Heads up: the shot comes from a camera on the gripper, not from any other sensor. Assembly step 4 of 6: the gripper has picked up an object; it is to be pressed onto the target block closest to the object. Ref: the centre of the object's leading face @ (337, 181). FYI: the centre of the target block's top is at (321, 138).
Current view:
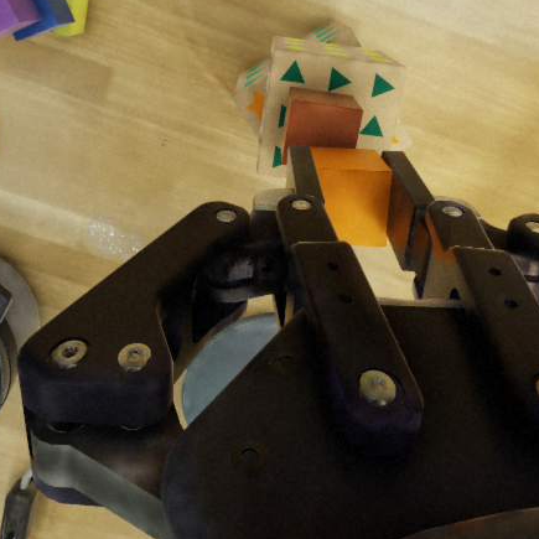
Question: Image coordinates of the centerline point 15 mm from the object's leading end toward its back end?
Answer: (344, 196)

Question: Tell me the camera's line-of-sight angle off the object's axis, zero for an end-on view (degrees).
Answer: 21

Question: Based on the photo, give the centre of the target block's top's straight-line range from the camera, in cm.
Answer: 18.4 cm

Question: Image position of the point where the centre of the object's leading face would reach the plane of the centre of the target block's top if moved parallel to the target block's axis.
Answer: (336, 178)

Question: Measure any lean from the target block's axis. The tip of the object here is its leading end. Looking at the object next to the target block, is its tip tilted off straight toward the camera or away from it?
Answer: Its tip is tilted off away from the camera.

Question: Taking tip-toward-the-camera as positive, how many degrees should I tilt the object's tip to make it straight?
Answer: 2 degrees

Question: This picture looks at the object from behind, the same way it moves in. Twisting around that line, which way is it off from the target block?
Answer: Counterclockwise.

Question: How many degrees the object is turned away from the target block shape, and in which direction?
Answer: 6° counterclockwise

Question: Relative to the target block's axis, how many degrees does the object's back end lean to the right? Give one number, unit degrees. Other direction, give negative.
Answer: +3

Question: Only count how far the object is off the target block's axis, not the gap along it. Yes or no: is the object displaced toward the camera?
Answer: No

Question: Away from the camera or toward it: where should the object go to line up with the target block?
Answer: Toward it
